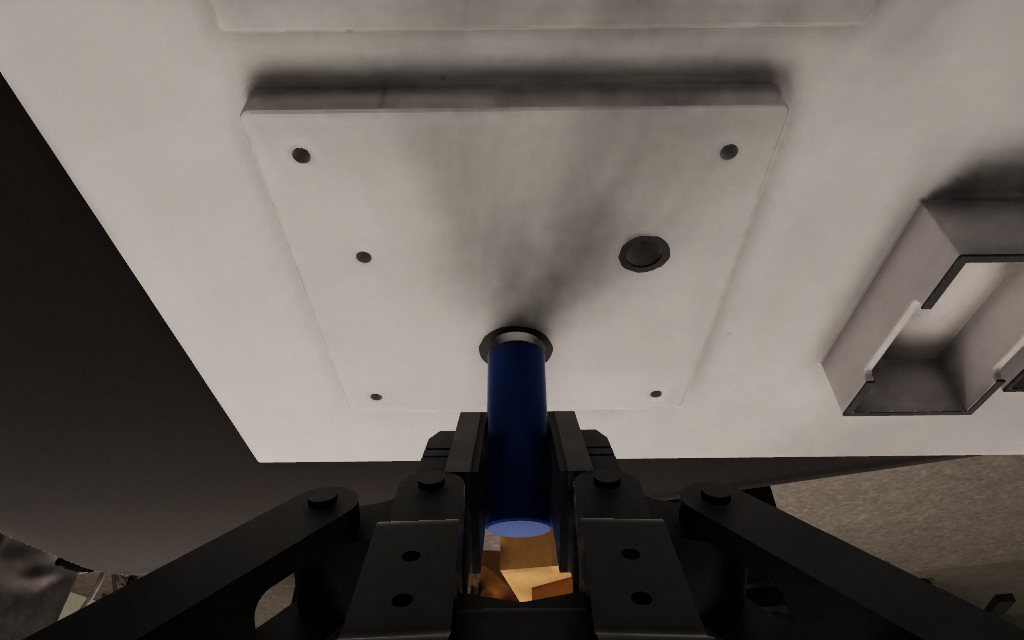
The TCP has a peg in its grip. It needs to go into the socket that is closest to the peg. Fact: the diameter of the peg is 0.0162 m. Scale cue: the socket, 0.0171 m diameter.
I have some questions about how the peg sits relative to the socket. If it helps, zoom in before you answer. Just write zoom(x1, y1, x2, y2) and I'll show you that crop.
zoom(380, 190, 730, 540)
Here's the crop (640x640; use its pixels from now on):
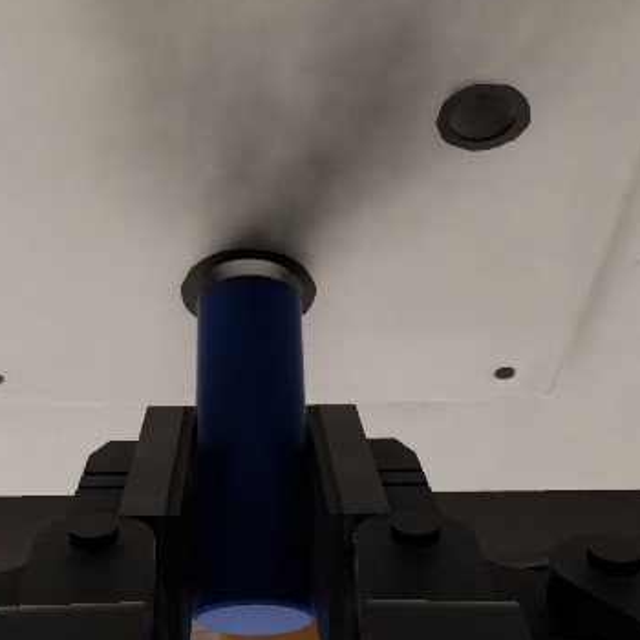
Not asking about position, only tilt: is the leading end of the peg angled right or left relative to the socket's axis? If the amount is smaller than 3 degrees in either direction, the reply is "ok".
ok
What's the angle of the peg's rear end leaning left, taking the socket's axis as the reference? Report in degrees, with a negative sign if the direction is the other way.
0.0
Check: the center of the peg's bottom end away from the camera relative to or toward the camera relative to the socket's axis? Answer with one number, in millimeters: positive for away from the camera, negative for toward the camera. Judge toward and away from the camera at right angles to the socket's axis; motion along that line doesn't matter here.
-3.1
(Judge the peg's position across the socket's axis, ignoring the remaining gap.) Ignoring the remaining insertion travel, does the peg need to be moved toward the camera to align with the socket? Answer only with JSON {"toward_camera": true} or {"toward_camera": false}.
{"toward_camera": false}
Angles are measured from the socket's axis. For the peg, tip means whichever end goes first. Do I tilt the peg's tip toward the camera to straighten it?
No.
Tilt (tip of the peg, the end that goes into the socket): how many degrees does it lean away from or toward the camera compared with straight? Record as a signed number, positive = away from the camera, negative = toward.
-7.8°
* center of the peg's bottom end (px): [248, 299]
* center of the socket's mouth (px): [248, 293]
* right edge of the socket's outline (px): [302, 292]
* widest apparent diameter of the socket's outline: 107 px
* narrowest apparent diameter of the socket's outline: 66 px
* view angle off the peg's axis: 59.7 degrees
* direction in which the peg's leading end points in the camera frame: [-0.01, -0.83, 0.55]
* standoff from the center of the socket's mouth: 3.7 mm
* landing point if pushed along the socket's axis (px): [248, 281]
